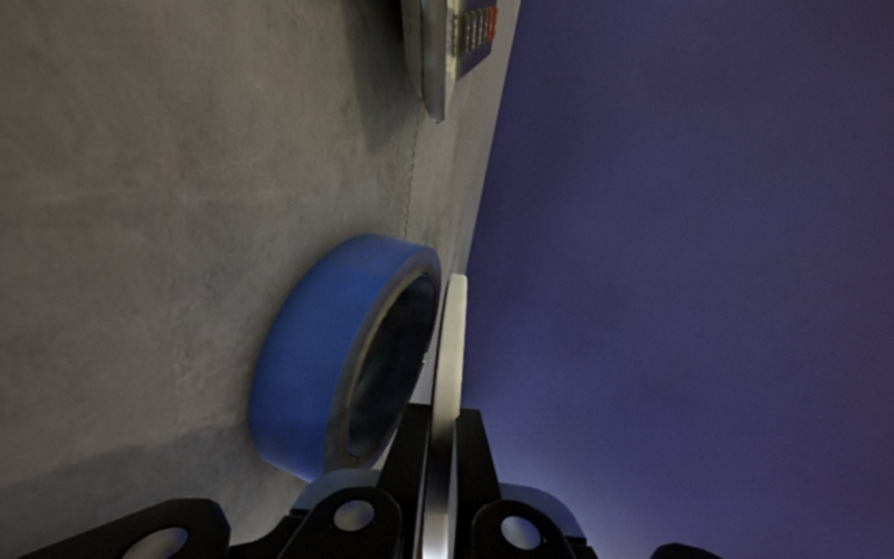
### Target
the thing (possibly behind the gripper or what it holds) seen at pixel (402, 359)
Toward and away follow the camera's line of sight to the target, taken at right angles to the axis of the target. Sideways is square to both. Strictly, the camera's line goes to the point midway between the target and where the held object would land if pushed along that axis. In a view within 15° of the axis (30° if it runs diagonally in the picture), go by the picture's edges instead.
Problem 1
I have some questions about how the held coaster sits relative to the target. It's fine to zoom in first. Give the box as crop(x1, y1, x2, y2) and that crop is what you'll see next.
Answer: crop(110, 19, 650, 559)
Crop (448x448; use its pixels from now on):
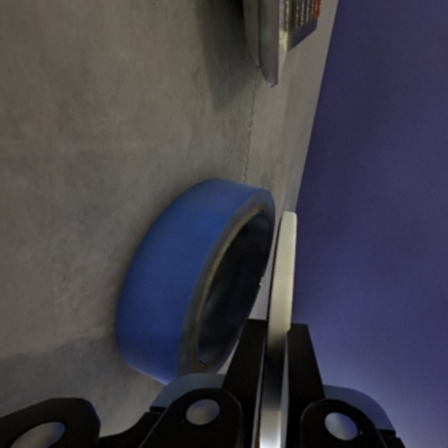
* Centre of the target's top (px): [243, 282]
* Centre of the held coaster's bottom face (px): [274, 310]
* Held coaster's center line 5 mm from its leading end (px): [283, 311]
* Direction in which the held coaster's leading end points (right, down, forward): [-1.00, -0.08, 0.06]
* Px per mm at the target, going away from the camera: 0.5
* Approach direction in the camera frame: [-0.94, -0.26, 0.21]
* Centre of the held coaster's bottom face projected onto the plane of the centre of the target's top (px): [242, 299]
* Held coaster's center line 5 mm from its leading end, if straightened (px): [283, 313]

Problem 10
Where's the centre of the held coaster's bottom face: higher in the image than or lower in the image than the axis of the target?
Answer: Lower

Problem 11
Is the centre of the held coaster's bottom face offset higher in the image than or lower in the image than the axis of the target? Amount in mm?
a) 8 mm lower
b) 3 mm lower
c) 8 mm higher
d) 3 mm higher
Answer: a

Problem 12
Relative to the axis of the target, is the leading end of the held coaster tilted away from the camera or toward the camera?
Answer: Toward

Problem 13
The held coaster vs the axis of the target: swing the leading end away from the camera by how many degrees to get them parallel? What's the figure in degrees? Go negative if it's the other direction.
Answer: 4

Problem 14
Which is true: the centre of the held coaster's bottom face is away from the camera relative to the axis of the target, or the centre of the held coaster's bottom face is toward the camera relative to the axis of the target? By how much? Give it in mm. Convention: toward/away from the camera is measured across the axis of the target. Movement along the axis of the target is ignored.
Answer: 11 mm away

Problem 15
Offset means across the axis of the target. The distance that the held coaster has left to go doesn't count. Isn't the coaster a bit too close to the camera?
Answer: No

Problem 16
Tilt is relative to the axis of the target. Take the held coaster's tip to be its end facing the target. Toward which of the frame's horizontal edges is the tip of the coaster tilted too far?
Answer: Toward the bottom edge

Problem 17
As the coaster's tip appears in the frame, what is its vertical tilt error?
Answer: Tip tilted down
